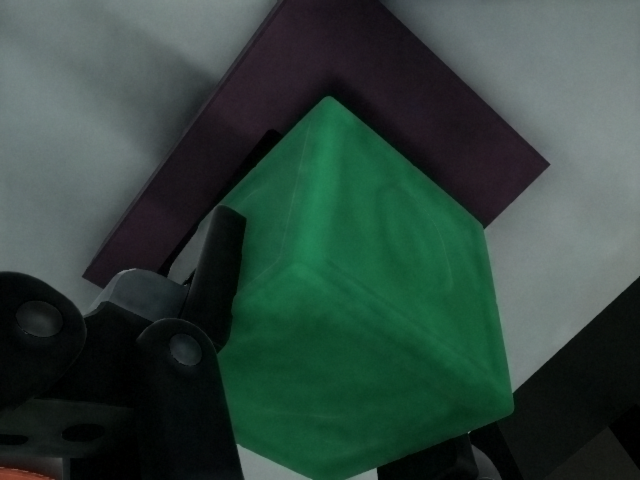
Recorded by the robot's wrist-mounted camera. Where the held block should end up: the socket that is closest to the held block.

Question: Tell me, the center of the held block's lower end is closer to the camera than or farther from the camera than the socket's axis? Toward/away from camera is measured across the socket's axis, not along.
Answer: Closer

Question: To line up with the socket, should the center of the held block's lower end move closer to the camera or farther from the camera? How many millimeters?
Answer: Farther, 16 mm

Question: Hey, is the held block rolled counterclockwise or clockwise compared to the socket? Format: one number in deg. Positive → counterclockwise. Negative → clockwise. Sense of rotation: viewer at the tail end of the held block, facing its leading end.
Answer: -1.4

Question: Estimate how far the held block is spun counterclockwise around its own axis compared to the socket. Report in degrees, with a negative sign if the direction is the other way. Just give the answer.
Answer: -1.4

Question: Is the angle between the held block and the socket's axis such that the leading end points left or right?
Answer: Right

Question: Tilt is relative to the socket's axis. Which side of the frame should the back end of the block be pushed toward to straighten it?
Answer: Right

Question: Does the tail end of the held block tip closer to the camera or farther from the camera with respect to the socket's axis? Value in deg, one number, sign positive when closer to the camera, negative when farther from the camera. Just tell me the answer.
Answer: -14.3

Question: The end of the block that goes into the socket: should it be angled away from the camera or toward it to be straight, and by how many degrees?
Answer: Away from the camera, 14.3°

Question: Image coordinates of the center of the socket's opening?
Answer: (288, 260)

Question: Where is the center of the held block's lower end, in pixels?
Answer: (337, 222)

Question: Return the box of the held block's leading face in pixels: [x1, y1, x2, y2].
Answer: [198, 88, 485, 315]

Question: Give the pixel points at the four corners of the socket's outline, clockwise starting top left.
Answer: (271, 125), (424, 243), (302, 366), (151, 277)

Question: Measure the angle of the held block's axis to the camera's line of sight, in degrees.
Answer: 40.8°

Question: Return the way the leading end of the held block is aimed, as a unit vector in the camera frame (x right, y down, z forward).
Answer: [0.10, -0.67, 0.73]

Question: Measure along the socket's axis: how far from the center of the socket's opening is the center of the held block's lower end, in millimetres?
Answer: 12 mm

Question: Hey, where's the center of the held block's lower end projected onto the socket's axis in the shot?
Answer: (290, 281)

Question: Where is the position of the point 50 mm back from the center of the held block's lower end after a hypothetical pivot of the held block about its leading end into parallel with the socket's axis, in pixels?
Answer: (366, 340)

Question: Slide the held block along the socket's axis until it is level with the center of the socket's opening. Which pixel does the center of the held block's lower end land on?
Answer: (332, 204)
